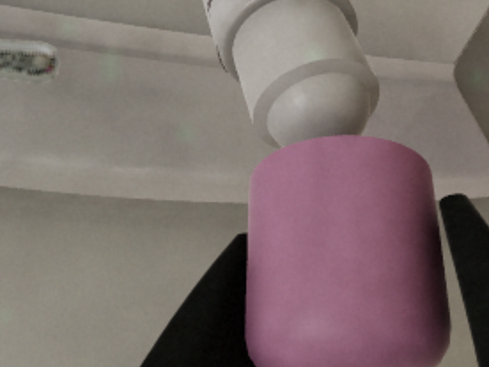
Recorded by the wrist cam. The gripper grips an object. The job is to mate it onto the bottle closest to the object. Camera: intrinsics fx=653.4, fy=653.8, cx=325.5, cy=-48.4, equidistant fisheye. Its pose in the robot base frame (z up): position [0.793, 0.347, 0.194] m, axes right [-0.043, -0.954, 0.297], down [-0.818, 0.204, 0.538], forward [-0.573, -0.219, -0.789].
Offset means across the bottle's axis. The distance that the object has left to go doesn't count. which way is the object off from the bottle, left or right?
left

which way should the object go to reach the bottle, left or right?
right

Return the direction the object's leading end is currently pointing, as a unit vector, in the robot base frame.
[0.08, -0.27, -0.96]

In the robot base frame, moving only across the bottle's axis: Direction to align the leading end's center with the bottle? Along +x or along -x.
-x

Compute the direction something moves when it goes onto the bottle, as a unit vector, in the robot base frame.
[0.00, 0.00, -1.00]

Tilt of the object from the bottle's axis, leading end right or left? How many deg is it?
right, 16°

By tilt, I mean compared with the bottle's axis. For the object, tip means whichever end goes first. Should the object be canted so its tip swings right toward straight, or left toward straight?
Left

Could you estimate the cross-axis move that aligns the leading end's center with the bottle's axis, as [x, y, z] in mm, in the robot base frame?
[-2.5, -2.1, 0.0]

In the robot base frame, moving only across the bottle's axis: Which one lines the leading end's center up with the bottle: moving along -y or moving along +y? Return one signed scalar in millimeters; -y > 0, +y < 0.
2.1

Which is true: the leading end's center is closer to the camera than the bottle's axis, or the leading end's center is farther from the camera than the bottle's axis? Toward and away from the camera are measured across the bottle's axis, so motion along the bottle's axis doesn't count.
closer

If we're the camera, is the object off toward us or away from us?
toward us
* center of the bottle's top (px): (332,144)
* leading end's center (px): (340,184)
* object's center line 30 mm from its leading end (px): (347,325)
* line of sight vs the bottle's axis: 53°
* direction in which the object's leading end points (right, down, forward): [-0.03, -0.64, 0.77]

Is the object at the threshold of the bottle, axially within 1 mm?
no
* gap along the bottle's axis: 12.5 mm
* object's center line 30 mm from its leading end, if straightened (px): (394,311)
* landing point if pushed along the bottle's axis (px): (322,140)
